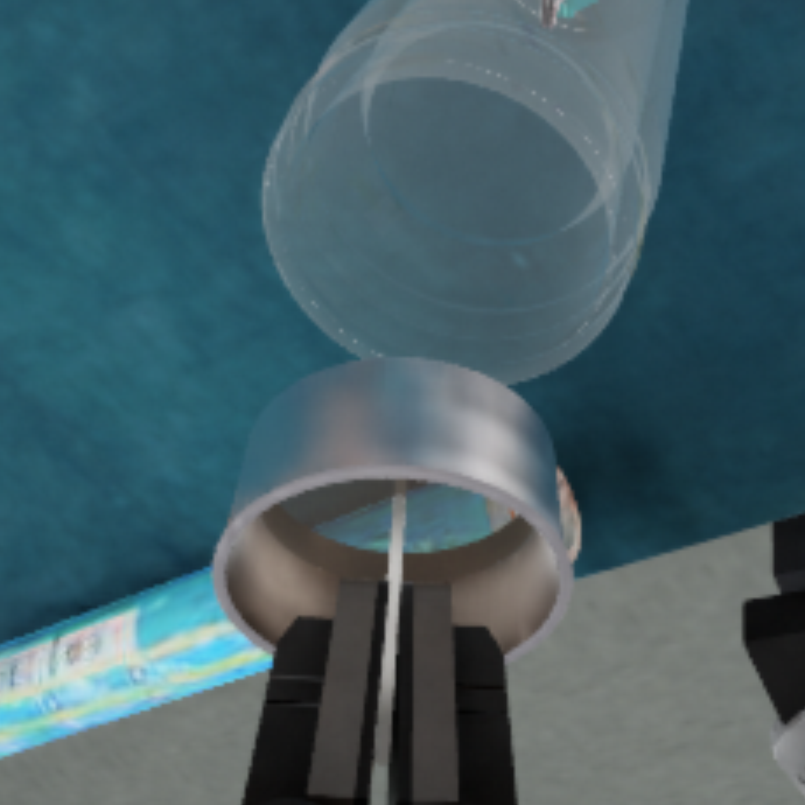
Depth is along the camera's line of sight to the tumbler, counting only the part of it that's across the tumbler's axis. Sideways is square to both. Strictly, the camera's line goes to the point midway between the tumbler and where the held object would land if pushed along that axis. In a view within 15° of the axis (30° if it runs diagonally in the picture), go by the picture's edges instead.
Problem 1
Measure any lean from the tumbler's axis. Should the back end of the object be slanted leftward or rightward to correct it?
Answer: It should be slanted leftward.

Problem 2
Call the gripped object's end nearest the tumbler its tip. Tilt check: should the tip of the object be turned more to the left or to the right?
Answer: right

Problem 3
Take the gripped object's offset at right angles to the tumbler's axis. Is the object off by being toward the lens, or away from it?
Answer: Away from the lens, 27 mm.

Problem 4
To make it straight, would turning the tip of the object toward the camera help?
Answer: No
